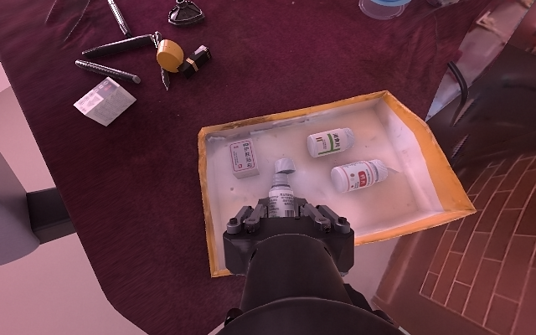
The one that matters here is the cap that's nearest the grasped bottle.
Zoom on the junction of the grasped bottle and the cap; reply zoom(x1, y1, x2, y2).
zoom(230, 150, 330, 250)
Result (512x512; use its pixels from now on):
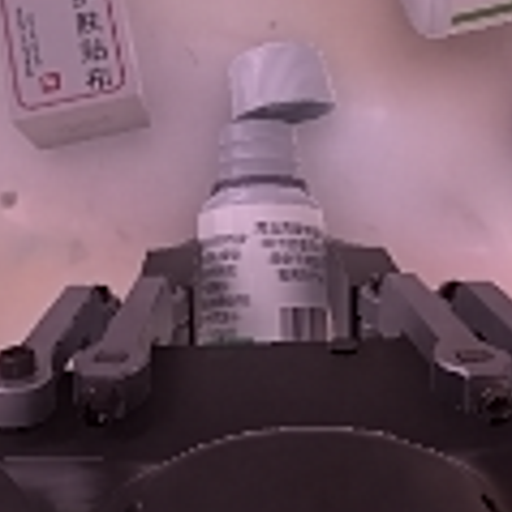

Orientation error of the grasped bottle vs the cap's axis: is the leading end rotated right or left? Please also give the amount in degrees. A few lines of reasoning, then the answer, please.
Leading end at (257,131)
50 mm back along its center line: (264,314)
If it were straight, that would be at (286,313)
The difference has a component of 21.9 px left
At about 3.84 px/mm, that's 21.9 / 3.84 = 5.7 mm
Its rear end leans asin(5.7 / 50) = 7° that way, so its leading end points right
Answer: 7 degrees right

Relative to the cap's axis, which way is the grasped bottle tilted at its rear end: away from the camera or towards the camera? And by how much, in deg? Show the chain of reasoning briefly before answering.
If it were straight, the grasped bottle would be seen about 76° from end-on
It's seen about 72° from end-on
Its rear end leans 76 - 72 = 4° towards the camera, so its leading end points away from the camera
Answer: 4 degrees towards

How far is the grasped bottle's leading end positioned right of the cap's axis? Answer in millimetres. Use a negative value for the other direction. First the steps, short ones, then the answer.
Leading end at (257,131), cap at (285,114)
Gap along the axis ≈ 3.1 mm
Pushed straight in, it lands at (255,121)
Its miss has a component of 30.1 px left
Scale that way ≈ 3.59 px/mm
Offset = 30.1 / 3.59 = 8.4 mm
Answer: -8.4
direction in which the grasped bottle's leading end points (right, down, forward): [-0.01, -0.94, 0.35]
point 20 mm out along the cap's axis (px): (297,184)
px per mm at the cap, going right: 3.6
